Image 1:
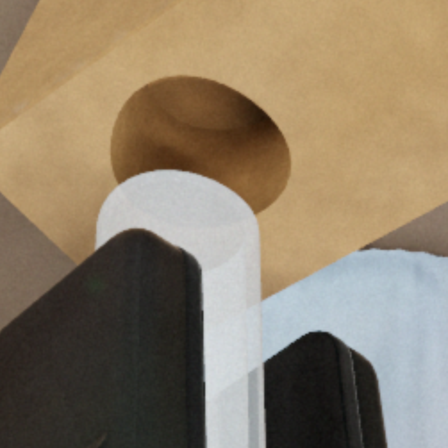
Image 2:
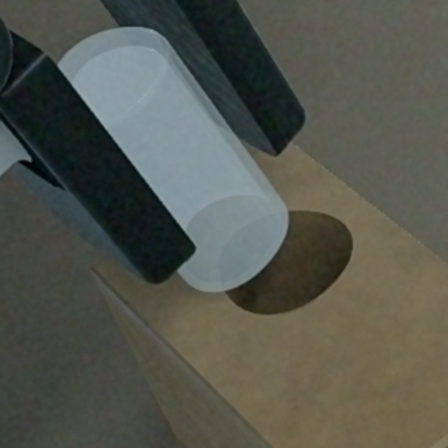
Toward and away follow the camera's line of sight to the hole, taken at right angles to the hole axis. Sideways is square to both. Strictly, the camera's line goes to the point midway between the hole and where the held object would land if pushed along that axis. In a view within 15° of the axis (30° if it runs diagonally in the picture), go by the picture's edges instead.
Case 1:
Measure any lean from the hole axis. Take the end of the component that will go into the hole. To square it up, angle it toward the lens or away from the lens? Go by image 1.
Away from the lens
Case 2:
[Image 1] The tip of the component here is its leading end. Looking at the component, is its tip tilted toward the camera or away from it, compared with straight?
toward
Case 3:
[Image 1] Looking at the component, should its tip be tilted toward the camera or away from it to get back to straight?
away
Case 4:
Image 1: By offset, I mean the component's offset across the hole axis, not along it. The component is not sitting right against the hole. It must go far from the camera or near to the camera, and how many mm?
Near to the camera, by 7 mm.
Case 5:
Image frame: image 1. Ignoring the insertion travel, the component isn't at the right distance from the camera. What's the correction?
Bring it closer to the camera.
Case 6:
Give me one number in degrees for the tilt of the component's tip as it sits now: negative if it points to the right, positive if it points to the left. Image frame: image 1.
+9°
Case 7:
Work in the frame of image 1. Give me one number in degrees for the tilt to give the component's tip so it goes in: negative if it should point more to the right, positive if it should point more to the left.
-9°
